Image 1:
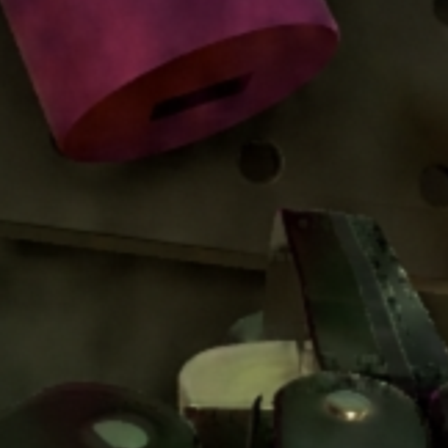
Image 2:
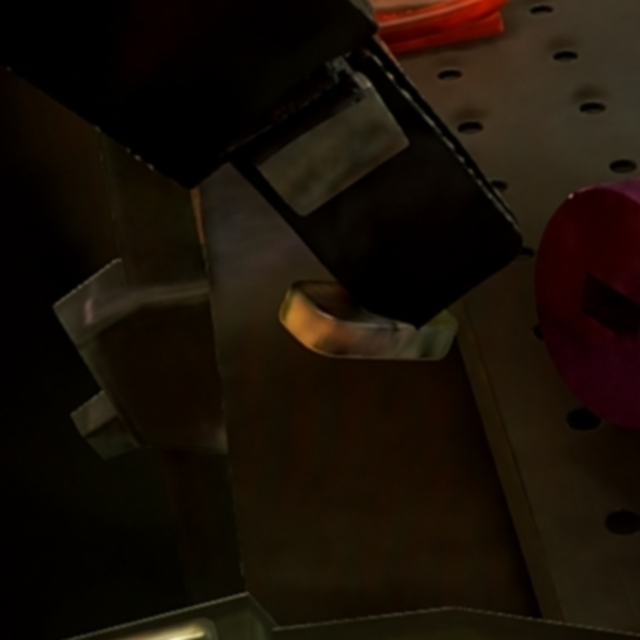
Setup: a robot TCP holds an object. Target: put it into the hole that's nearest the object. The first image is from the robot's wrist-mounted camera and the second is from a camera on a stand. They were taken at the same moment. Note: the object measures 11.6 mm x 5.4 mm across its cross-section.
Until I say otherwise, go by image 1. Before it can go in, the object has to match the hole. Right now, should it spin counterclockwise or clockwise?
counterclockwise
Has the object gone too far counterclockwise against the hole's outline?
No
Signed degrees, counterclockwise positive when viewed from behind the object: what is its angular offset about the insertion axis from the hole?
-7
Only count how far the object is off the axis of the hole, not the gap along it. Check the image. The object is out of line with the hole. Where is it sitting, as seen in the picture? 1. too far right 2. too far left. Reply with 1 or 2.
2
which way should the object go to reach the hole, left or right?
right
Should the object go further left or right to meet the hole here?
right
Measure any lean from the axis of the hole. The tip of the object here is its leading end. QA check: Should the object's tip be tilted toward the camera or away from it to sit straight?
The tip should be tilted 14° toward the camera.
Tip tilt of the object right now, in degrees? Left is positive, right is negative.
+9°
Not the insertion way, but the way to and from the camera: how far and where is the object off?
2.2 mm too close to the camera
